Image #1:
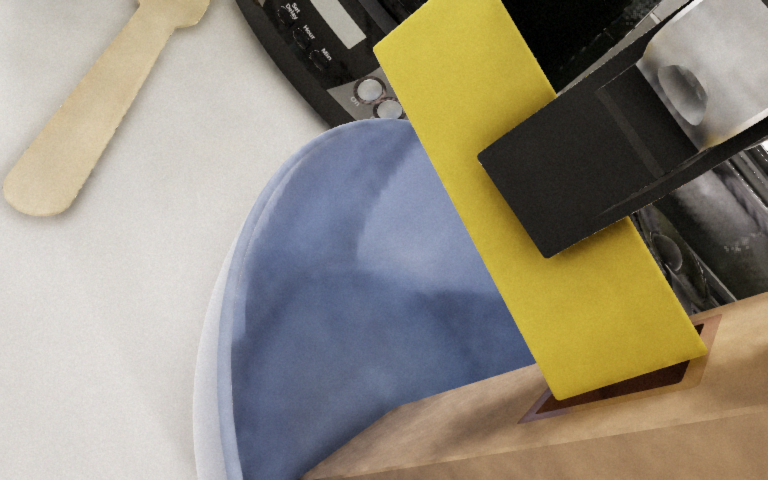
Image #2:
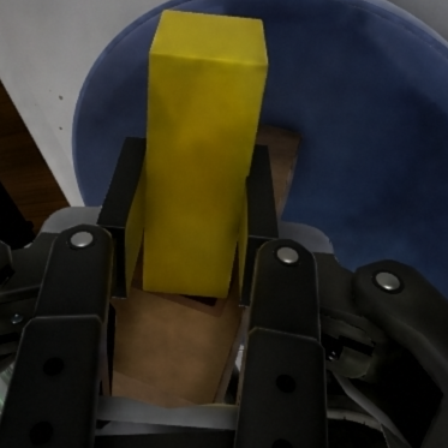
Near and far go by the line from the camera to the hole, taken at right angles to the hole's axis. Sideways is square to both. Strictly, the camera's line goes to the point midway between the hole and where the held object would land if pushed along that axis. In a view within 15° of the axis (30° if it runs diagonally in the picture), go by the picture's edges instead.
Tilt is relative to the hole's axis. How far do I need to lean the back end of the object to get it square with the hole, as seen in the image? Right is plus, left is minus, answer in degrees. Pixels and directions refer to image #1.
-2°
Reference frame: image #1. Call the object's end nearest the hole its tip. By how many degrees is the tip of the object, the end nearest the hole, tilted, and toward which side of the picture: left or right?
2° to the left
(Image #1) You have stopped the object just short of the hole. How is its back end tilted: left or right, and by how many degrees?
Right, 2°
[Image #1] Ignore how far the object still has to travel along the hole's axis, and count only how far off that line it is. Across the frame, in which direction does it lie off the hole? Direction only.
right
